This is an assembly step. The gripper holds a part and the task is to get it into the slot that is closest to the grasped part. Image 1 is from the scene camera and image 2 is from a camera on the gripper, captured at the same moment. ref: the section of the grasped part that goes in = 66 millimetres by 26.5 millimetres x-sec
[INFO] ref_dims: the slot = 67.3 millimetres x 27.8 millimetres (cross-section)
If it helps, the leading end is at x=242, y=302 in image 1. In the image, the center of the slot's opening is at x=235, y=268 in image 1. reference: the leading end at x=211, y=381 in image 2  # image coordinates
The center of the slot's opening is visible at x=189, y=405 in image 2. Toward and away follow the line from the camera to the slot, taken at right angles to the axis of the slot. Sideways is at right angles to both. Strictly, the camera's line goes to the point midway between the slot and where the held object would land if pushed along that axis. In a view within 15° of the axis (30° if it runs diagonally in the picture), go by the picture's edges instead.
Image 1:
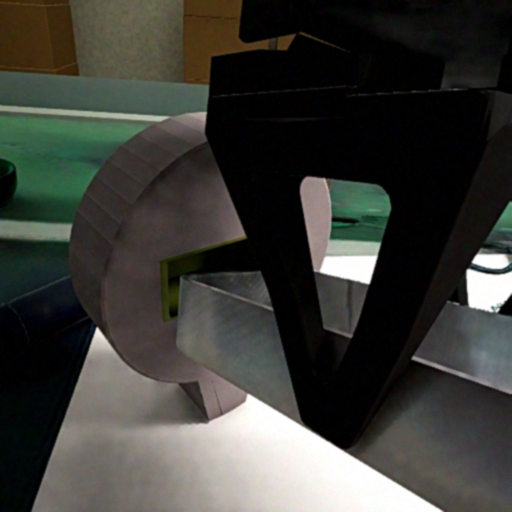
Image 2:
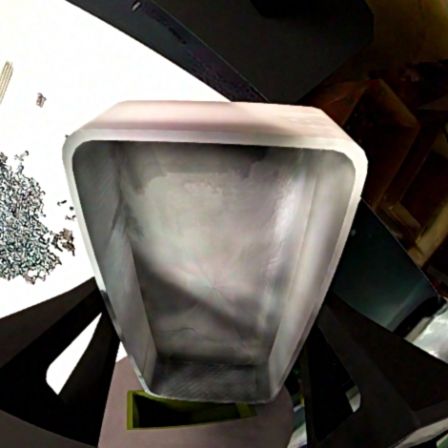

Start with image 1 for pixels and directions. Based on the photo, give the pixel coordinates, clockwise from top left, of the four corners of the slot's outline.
x=167, y=261, x=293, y=224, x=288, y=274, x=169, y=318

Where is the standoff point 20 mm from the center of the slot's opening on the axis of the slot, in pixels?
x=262, y=289

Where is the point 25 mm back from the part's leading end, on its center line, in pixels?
x=285, y=319

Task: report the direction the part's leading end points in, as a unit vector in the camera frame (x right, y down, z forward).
[-0.65, -0.16, 0.75]

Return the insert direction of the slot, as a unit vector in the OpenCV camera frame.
[-0.61, -0.42, 0.67]

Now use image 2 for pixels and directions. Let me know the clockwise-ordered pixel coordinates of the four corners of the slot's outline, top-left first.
x=132, y=391, x=238, y=381, x=251, y=415, x=132, y=427

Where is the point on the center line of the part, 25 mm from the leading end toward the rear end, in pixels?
x=211, y=362

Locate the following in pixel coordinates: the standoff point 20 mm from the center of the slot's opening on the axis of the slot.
x=187, y=387

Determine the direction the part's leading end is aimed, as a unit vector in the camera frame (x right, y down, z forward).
[-0.03, 0.89, 0.45]

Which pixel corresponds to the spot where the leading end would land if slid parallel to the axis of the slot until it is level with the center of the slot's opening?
x=210, y=403

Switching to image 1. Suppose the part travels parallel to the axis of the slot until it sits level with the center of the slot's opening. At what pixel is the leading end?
x=210, y=276

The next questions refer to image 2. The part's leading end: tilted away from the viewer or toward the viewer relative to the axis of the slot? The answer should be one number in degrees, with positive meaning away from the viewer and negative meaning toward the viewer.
15.4

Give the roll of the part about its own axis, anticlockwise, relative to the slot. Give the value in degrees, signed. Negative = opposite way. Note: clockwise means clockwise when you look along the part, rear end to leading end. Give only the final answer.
-14.4

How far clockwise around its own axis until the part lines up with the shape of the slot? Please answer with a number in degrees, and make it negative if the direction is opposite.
-14.4

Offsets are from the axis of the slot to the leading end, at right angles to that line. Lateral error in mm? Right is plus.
13 mm

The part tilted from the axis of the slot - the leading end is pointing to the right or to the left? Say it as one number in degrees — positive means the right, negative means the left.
0.9

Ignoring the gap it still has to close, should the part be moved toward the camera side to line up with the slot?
Yes

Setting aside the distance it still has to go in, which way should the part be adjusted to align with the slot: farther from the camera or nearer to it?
Nearer
